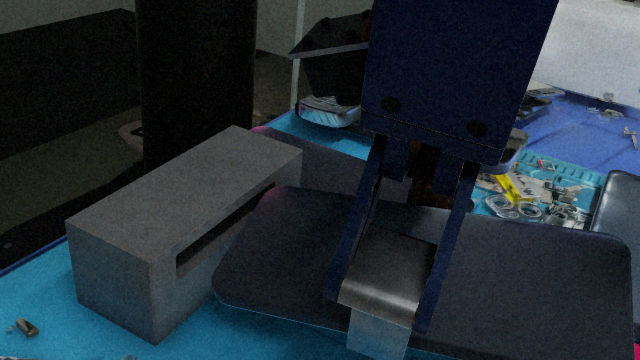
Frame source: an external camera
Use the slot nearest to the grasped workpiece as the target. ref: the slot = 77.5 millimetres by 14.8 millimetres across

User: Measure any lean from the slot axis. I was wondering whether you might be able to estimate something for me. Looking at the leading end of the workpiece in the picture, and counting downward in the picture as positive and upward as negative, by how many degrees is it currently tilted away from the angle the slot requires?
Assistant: +12°
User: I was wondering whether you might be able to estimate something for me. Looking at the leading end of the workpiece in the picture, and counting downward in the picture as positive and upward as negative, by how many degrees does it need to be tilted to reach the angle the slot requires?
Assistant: -12°
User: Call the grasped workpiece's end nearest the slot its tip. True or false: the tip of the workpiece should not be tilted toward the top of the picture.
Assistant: False
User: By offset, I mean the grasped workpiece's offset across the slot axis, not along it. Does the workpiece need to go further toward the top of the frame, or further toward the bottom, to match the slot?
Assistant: Further toward the top
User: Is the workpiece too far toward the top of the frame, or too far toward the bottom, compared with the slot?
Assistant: Too far toward the bottom
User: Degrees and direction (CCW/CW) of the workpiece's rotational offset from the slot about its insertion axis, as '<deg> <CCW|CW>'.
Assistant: 12 CCW
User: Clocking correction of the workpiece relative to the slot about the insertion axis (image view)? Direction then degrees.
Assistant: CW 12 deg
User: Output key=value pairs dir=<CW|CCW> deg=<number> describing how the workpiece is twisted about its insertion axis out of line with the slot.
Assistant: dir=CCW deg=12
